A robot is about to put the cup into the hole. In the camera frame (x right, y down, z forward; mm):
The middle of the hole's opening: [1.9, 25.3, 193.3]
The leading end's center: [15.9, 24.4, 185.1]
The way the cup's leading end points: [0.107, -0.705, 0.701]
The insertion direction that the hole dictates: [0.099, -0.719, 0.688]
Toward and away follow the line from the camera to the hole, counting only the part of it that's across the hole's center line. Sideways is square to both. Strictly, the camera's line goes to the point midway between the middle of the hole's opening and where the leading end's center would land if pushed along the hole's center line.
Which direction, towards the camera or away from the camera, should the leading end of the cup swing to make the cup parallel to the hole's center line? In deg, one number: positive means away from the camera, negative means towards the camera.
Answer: -1
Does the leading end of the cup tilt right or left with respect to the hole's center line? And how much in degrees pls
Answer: 0°
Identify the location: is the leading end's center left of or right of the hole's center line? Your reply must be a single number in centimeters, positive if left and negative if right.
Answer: -1.44
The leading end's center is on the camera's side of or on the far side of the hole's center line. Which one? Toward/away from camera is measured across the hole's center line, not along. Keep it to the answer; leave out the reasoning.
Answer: camera's side
